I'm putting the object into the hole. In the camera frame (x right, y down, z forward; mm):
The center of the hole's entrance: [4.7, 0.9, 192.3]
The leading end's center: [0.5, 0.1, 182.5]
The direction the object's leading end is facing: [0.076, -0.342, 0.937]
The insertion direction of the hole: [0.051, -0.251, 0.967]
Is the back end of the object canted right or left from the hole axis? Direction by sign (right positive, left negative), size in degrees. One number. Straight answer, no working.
-1
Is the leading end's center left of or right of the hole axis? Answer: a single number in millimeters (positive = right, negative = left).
-4
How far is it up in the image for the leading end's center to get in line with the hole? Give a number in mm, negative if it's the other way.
-3
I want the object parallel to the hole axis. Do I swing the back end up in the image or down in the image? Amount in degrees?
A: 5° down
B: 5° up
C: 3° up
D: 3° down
B
